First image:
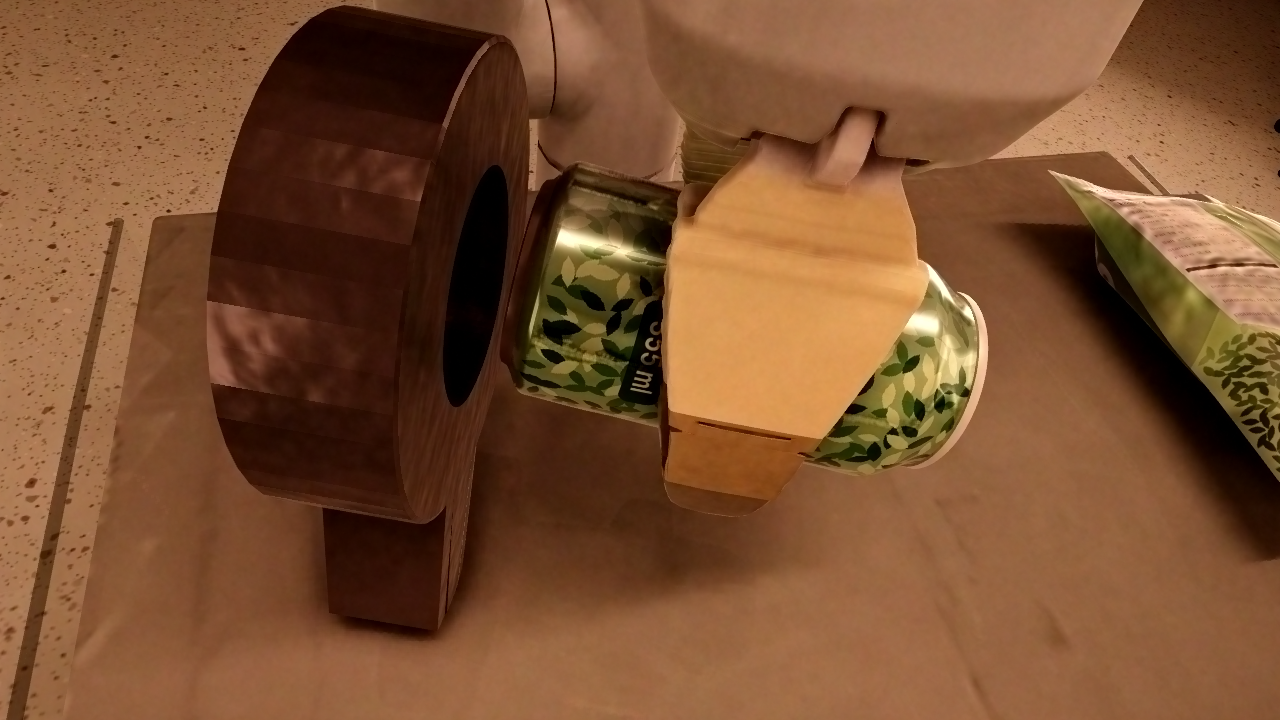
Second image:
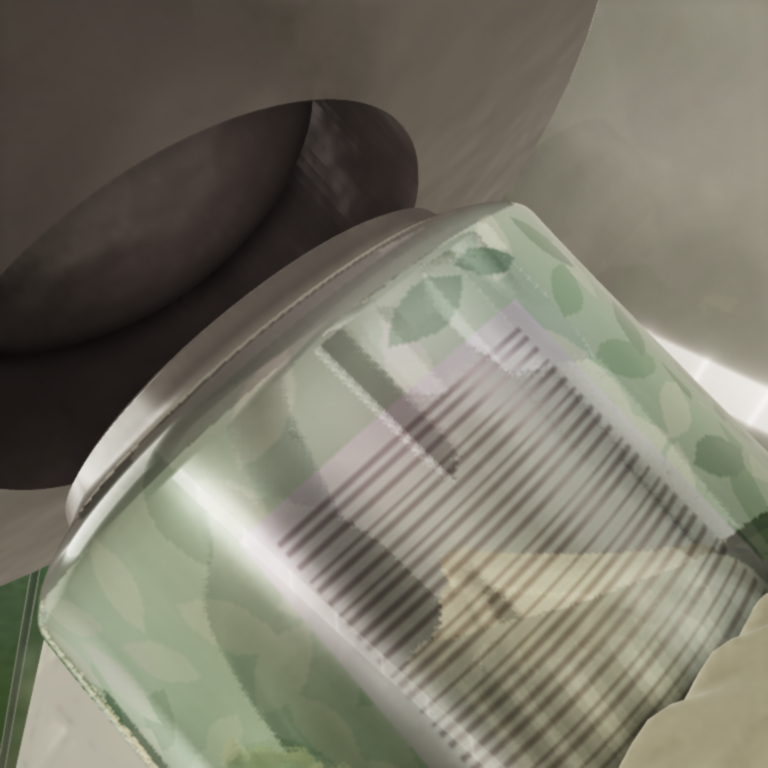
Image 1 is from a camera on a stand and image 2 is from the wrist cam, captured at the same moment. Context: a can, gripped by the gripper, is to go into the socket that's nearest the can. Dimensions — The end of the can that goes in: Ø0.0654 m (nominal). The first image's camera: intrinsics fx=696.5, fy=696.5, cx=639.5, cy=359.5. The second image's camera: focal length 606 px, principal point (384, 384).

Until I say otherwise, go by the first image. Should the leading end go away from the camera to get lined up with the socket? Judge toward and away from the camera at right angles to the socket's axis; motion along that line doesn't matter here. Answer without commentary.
Yes

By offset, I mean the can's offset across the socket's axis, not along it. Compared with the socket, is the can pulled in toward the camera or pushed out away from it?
Pulled in

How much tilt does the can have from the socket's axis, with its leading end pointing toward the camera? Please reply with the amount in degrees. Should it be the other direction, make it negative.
+4

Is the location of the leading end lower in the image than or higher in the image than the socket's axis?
Higher

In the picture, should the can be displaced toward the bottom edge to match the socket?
Yes

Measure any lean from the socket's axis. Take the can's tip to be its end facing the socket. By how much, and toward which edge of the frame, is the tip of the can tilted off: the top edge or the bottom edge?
4° toward the top edge

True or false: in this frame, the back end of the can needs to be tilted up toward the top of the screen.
True
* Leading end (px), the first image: (523, 271)
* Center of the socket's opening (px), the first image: (480, 288)
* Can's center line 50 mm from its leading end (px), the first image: (696, 317)
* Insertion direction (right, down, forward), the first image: [-0.98, -0.18, -0.04]
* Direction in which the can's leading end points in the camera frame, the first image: [-0.96, -0.25, -0.11]
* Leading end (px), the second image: (269, 371)
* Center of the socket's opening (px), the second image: (224, 324)
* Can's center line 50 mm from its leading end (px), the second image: (569, 710)
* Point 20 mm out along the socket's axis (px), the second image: (318, 443)
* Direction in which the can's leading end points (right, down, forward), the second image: [-0.67, -0.74, 0.09]
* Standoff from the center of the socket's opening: 11.0 mm
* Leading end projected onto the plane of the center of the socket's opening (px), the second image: (214, 302)
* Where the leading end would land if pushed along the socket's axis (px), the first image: (483, 263)

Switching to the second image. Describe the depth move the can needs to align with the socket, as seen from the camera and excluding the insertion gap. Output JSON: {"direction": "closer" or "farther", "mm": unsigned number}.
{"direction": "farther", "mm": 6.8}

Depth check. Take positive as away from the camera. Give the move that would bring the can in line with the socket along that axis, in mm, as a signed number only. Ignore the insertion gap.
+6.8
